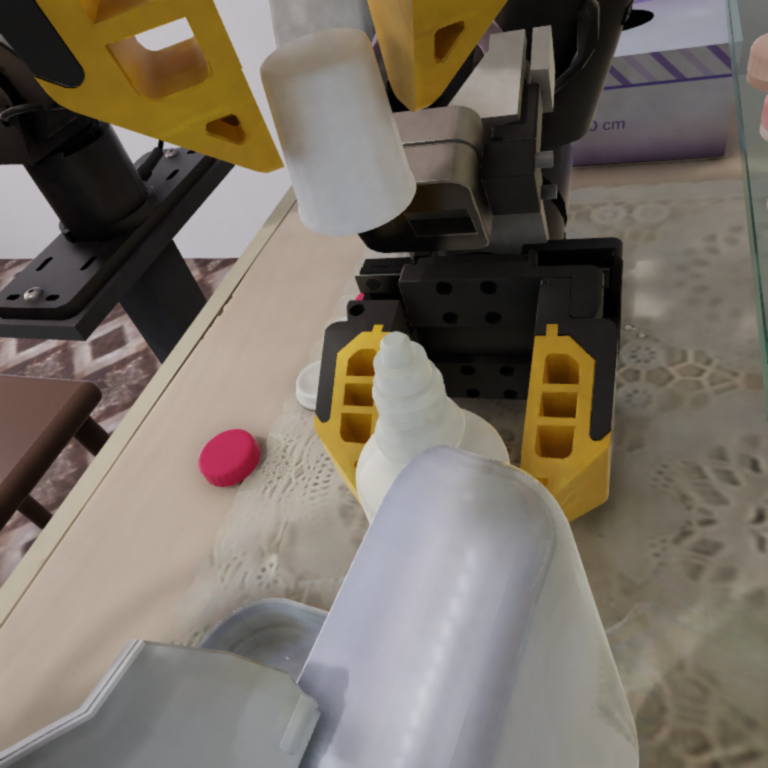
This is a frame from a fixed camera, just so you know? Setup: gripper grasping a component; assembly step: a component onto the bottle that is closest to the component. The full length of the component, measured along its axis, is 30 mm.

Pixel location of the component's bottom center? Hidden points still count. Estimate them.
[358, 201]
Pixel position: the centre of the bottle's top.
[393, 338]
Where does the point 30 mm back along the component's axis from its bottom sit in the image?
[312, 50]
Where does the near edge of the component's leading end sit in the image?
[367, 232]
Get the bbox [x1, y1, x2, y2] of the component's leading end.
[300, 169, 416, 237]
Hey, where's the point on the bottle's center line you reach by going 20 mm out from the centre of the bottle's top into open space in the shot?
[371, 268]
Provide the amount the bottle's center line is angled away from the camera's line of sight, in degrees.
50°
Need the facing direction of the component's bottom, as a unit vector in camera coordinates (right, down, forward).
[0.23, 0.67, 0.70]
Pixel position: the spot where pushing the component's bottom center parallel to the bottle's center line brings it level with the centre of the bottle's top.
[391, 313]
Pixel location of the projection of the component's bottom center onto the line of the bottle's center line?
[358, 224]
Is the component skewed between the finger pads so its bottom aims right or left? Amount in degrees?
0°
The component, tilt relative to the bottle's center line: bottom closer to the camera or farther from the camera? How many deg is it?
farther, 1°
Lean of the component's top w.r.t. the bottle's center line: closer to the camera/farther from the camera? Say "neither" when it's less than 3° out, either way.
neither
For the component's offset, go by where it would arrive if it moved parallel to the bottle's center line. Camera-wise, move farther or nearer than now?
Nearer
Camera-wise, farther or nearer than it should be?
Farther
